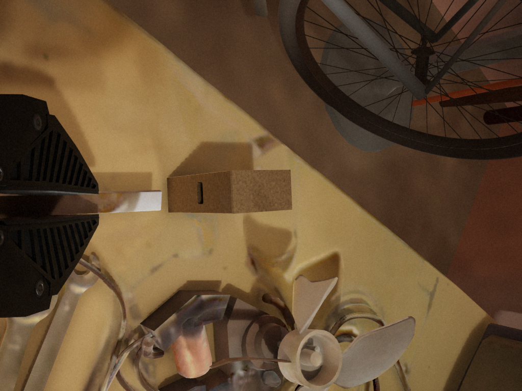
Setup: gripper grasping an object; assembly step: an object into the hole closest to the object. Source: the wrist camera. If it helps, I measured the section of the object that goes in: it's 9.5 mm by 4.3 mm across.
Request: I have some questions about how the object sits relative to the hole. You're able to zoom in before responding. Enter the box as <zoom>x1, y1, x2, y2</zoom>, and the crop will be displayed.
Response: <zoom>60, 110, 220, 270</zoom>
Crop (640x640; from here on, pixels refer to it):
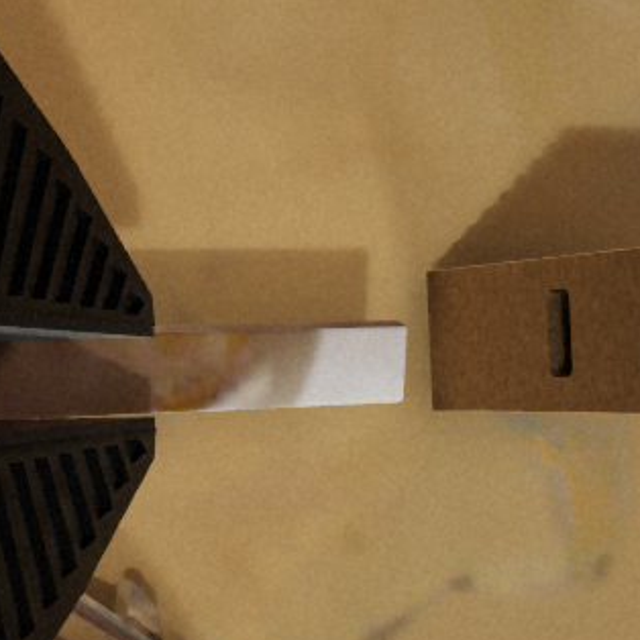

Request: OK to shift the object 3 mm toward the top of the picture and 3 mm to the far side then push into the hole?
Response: Not yet. That move goes the wrong way. Turn the object 10.8° counterclockwise, as seen from its tail end. Shift the object 3 mm toward the top of the picture and 3 mm to the near side. Then push it straight in.

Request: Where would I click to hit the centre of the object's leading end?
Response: (397, 361)

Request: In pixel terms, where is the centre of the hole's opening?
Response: (559, 333)

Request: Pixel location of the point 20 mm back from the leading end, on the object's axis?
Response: (231, 367)

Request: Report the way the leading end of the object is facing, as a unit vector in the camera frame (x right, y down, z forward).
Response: [0.81, -0.03, 0.58]

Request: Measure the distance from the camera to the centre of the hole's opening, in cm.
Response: 24.6 cm

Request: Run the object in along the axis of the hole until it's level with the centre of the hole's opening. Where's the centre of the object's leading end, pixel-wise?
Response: (548, 354)

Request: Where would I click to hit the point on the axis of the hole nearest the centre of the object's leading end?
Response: (407, 339)

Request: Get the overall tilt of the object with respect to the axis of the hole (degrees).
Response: 0.8°
